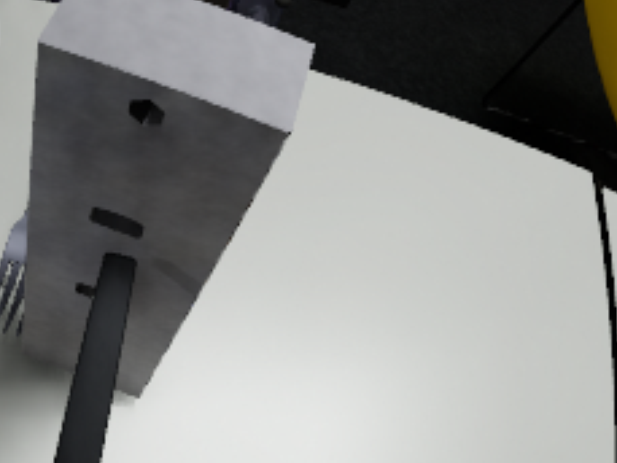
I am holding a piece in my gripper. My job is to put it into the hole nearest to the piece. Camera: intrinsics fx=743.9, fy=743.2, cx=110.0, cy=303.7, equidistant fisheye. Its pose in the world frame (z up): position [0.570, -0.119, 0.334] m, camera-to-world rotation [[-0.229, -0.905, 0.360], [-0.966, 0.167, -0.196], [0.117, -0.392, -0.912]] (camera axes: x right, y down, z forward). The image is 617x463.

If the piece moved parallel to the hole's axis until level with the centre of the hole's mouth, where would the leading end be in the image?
(128, 237)

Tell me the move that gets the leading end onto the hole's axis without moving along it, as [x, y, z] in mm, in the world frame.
[2.1, 3.2, 5.4]

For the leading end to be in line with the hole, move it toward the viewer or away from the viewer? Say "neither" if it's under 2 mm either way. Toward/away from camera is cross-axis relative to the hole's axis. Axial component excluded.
Toward

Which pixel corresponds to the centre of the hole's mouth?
(116, 222)

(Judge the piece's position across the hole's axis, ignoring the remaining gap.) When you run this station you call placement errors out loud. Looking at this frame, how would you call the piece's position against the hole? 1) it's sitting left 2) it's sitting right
2

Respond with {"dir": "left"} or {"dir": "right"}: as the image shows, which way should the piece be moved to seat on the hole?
{"dir": "left"}

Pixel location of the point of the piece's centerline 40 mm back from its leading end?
(88, 404)

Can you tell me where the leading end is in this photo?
(121, 255)

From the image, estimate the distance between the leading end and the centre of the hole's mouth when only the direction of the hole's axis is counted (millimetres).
5 mm

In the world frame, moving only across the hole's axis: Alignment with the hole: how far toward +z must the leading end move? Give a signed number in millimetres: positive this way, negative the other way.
5

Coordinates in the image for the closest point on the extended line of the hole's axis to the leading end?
(109, 239)

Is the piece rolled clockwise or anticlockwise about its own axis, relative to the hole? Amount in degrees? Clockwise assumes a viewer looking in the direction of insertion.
Unclear from this view: probably between 24° clockwise and 9° anticlockwise. I'd look again from closer, or from another side.

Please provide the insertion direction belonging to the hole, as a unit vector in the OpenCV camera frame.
[0.33, -0.85, 0.41]

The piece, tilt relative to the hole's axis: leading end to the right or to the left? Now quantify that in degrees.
Left, 9°

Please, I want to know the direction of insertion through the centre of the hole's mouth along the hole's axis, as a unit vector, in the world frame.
[0.84, -0.54, 0.00]

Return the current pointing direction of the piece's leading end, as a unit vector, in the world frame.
[0.91, -0.41, 0.02]

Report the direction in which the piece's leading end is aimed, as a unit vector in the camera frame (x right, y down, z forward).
[0.19, -0.90, 0.39]
